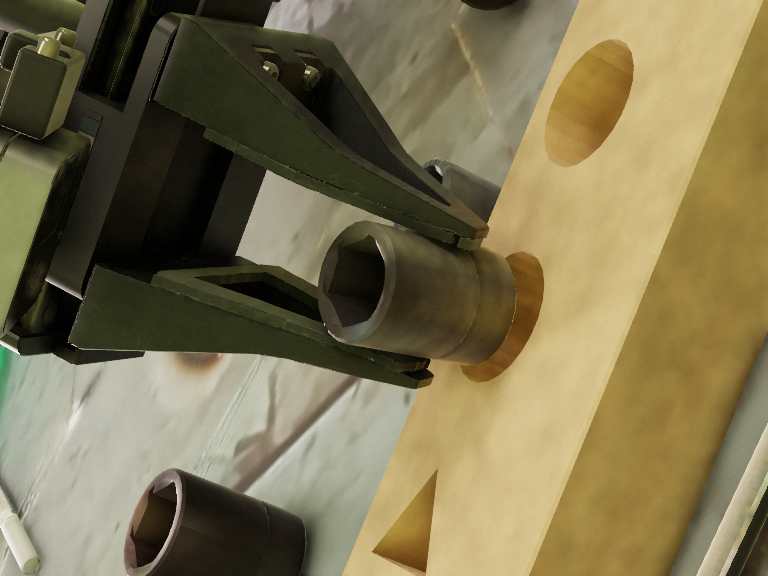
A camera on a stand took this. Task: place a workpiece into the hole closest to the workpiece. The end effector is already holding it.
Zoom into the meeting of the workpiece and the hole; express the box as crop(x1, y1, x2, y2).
crop(300, 170, 630, 500)
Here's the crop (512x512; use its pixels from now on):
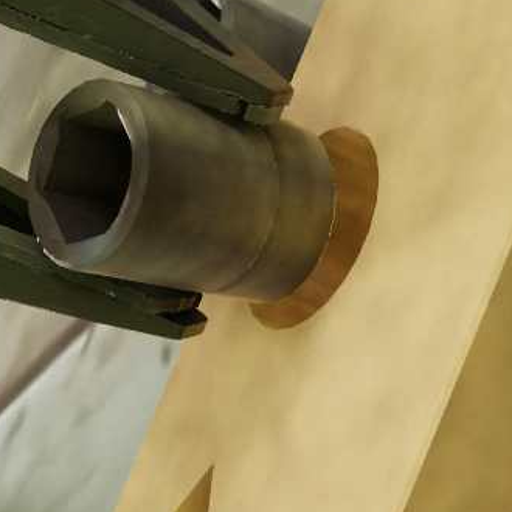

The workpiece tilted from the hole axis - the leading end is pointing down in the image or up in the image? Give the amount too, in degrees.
10 degrees up

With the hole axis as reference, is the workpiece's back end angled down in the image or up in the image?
Down

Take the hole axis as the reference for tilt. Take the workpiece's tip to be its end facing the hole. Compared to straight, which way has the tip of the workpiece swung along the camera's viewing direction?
Away from the camera

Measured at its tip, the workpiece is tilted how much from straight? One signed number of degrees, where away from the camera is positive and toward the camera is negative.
+12°
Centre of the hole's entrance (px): (310, 227)
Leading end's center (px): (277, 212)
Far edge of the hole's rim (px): (262, 205)
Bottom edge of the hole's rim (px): (264, 327)
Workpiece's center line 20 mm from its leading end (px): (177, 192)
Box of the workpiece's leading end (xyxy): [216, 120, 340, 304]
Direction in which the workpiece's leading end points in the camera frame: [0.77, 0.16, 0.61]
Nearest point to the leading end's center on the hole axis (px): (278, 212)
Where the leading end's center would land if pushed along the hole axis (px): (309, 227)
